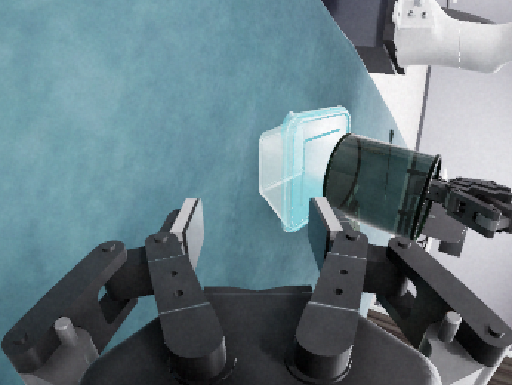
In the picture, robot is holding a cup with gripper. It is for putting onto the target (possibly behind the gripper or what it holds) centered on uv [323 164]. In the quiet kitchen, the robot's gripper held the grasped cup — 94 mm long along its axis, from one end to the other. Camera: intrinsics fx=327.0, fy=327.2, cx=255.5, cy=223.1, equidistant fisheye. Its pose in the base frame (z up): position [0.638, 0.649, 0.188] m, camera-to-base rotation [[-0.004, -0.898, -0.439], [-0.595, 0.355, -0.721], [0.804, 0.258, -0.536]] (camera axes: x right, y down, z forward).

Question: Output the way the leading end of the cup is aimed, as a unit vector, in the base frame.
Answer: [0.07, -0.04, -1.00]

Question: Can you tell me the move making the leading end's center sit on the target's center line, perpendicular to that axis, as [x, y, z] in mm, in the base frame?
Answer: [3.9, -2.3, 0.0]

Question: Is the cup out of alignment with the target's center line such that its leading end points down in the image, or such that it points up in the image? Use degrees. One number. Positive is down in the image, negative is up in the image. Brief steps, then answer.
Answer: Leading end at (341, 172)
50 mm back along its center line: (387, 187)
If it were straight, that would be at (388, 183)
The difference has a component of 3.9 px down in the image
At about 1.03 px/mm, that's 3.9 / 1.03 = 3.8 mm
Its rear end leans asin(3.8 / 50) = 4° that way, so its leading end points up in the image
Answer: -4

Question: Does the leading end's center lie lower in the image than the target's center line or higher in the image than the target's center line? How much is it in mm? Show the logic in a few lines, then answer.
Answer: Leading end at (341, 172), target at (323, 164)
Gap along the axis ≈ 21.8 mm
Pushed straight on, it lands at (322, 168)
Its miss has a component of 4.2 px down in the image
Scale that way ≈ 0.95 px/mm
Offset = 4.2 / 0.95 = 4.4 mm
Answer: Lower, 4.4 mm

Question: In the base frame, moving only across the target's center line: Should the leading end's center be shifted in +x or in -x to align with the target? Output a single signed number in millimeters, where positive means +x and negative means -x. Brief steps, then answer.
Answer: Move down in the image ≈ -4.4 mm, along [-0.96, 0.29, 0.00]
Move away from the camera ≈ 1.0 mm, along [-0.29, -0.96, 0.00]
x: -4.4 × -0.96 + 1.0 × -0.29 = 3.9 mm
Answer: 3.9

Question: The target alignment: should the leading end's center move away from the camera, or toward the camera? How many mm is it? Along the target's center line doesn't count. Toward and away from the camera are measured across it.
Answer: Hard to tell from this view: somewhere between 8.0 mm toward and 9.0 mm away. I'd look again from closer, or from another side.
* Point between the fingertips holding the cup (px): (418, 185)
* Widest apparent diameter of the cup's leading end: 83 px
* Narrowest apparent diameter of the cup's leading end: 30 px
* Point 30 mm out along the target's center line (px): (350, 170)
